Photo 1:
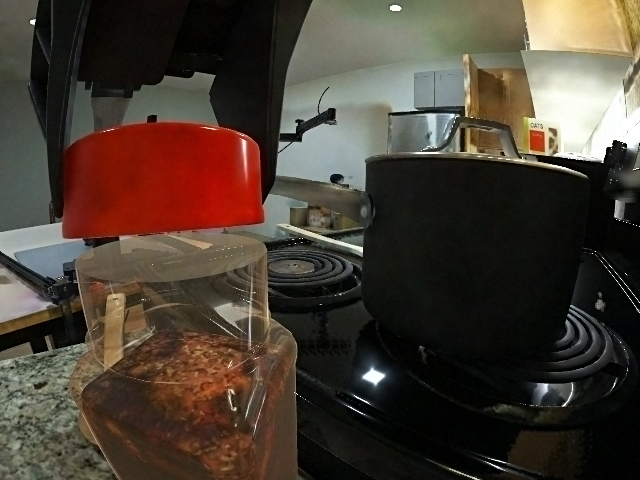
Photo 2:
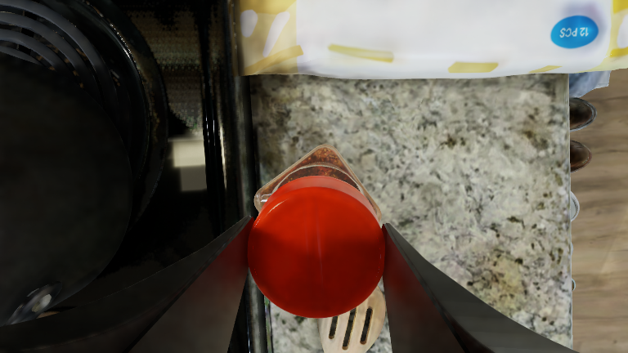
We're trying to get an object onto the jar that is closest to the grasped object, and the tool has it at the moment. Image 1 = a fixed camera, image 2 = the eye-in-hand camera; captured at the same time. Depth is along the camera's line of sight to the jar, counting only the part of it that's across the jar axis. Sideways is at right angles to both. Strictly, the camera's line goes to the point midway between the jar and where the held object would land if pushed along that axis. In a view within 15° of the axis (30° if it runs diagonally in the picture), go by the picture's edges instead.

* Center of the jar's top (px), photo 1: (170, 248)
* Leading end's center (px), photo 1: (163, 229)
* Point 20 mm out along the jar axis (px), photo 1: (168, 170)
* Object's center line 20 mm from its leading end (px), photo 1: (161, 157)
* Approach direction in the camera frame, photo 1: [-0.04, 0.98, 0.19]
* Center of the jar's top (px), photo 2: (318, 220)
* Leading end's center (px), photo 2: (317, 236)
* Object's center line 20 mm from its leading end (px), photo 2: (316, 254)
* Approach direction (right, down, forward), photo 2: [0.02, -0.05, 1.00]
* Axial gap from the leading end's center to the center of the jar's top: 4 mm
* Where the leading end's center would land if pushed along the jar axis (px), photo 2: (317, 234)
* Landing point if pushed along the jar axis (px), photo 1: (164, 243)

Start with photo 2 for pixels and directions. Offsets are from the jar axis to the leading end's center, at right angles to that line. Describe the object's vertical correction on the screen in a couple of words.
Move it up

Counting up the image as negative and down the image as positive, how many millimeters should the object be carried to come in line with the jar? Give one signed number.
-7 mm

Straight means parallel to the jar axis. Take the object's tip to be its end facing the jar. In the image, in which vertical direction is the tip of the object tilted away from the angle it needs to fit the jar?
Up

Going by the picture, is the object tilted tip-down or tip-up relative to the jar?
tip-up

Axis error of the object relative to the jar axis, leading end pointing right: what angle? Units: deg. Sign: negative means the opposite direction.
1
